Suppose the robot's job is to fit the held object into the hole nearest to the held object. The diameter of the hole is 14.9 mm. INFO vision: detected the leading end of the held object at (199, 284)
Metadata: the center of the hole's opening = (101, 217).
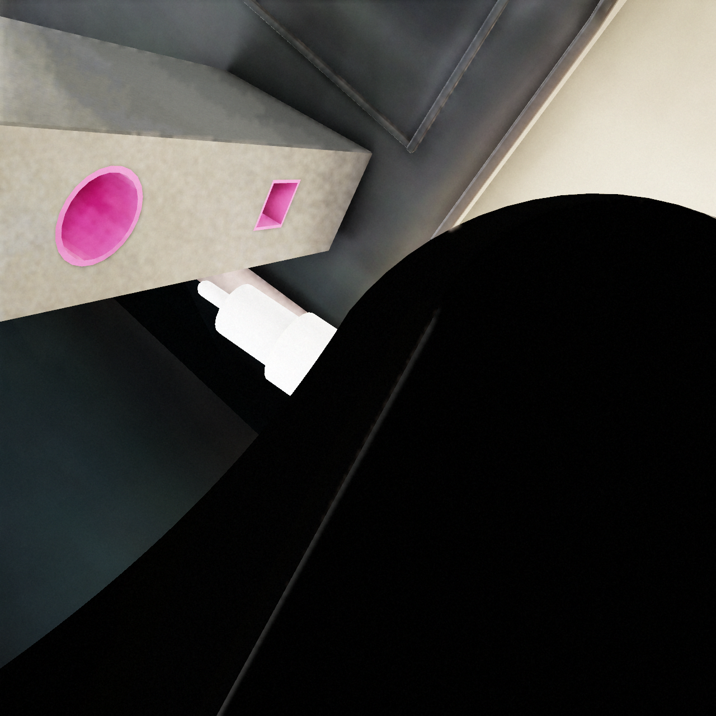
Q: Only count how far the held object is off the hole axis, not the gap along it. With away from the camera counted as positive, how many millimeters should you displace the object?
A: -4 mm

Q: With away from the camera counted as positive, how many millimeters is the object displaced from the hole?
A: 4 mm

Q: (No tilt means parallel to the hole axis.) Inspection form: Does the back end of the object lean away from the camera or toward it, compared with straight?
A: The back end leans 2° toward the camera.

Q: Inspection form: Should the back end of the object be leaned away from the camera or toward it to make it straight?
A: The back end should be leaned 2° away from the camera.

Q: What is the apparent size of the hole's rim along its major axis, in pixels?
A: 98 px

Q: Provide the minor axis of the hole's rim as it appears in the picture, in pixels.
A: 63 px

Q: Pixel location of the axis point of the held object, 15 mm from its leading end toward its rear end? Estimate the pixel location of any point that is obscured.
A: (275, 336)

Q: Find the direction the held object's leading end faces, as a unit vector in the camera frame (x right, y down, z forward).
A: [-0.80, -0.53, 0.26]

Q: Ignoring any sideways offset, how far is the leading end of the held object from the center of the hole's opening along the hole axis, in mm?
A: 18 mm

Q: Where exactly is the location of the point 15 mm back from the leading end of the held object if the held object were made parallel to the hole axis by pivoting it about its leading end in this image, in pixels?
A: (276, 335)

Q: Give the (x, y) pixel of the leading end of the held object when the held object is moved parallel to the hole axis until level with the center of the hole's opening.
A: (115, 228)

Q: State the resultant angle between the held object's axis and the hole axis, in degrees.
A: 2°
